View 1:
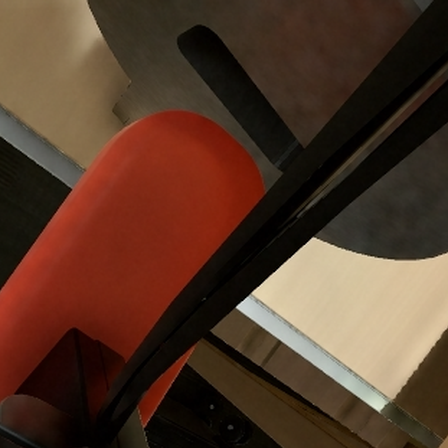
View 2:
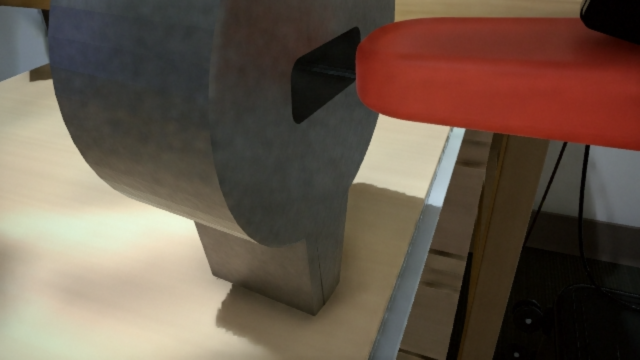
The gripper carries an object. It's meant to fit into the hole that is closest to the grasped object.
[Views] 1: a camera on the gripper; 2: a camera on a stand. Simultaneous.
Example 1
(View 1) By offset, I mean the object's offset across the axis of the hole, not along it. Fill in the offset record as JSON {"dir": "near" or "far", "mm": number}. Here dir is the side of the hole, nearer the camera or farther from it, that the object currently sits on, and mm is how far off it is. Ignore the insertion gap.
{"dir": "near", "mm": 5.4}

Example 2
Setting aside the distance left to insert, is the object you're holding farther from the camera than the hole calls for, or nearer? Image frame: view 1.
Nearer

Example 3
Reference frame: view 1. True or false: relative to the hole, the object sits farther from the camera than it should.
False

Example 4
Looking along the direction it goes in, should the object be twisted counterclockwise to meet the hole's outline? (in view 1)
No.

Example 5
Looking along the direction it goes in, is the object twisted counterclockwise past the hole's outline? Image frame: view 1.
Yes.

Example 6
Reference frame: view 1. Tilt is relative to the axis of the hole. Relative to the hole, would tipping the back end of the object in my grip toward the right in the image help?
No

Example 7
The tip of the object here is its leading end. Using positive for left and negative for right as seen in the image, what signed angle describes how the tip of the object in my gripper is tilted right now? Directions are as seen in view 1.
7°
